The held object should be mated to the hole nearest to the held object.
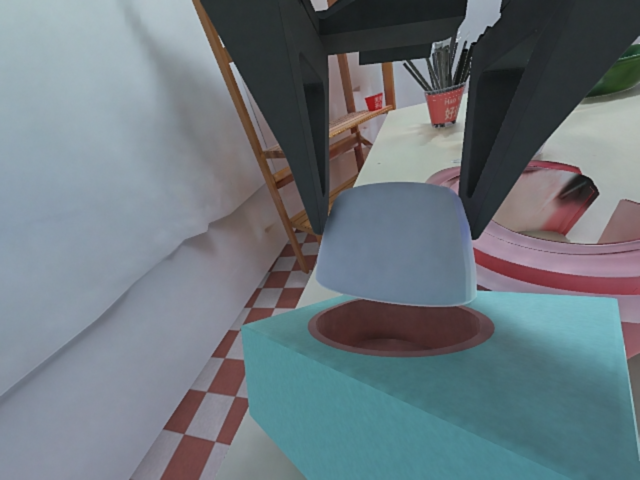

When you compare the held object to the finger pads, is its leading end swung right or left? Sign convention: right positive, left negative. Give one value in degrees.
-1

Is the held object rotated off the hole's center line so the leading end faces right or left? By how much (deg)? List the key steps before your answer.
Leading end at [387, 285]
30 mm back along its center line: [390, 216]
If it were straight, that would be at [378, 216]
The difference has a component of 12.2 px right
At about 2.39 px/mm, that's 12.2 / 2.39 = 5.1 mm
Its rear end leans asin(5.1 / 30) = 10° that way, so its leading end points left
=> 10 degrees left
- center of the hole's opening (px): [389, 315]
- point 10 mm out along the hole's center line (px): [386, 292]
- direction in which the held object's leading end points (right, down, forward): [-0.06, 1.00, -0.01]
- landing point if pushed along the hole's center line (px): [390, 315]
